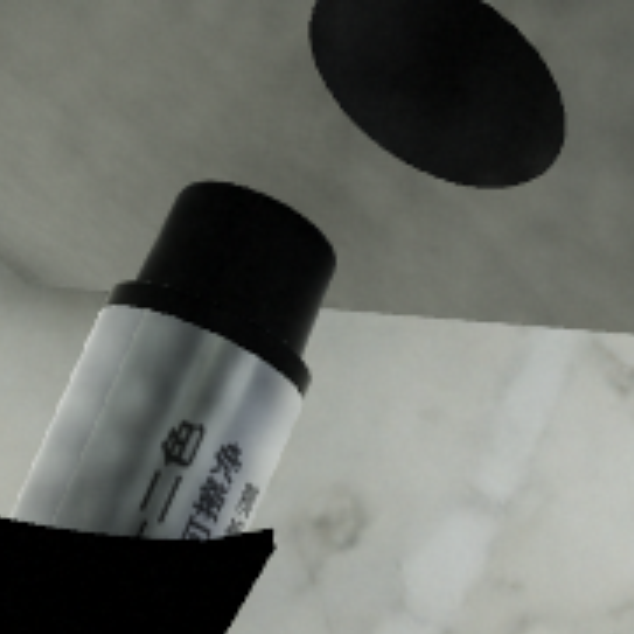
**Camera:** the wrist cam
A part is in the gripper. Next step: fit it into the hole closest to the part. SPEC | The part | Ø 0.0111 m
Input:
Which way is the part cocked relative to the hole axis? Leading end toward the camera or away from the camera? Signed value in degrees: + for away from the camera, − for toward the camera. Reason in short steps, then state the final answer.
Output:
If it were straight, the part would be seen about 64° from end-on
It's seen about 69° from end-on
Its back end leans 69 - 64 = 5° away from the camera, so its leading end points toward the camera
So: -5
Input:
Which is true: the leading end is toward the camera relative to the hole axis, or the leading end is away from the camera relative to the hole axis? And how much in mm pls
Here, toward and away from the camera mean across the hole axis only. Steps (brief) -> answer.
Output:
Leading end at (260,225), hole at (433,87)
Gap along the axis ≈ 6.3 mm
Pushed straight in, it lands at (321,128)
Its miss has a component of 96.7 px away from the camera
Scale that way ≈ 11.89 px/mm
Offset = 96.7 / 11.89 = 8.1 mm
So: away, 8.1 mm
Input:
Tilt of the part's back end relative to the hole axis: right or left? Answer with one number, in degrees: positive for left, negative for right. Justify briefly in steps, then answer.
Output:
Leading end at (260,225)
10 mm back along its center line: (182,403)
If it were straight, that would be at (159,385)
The difference has a component of 28.6 px right
At about 20.19 px/mm, that's 28.6 / 20.19 = 1.4 mm
Its back end leans asin(1.4 / 10) = 8° that way, so its leading end points left
So: -8
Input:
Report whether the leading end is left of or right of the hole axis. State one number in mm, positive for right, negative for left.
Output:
-3.5
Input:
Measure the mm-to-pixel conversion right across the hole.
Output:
22.1
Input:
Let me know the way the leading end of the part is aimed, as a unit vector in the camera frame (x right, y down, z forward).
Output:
[0.39, -0.92, 0.06]
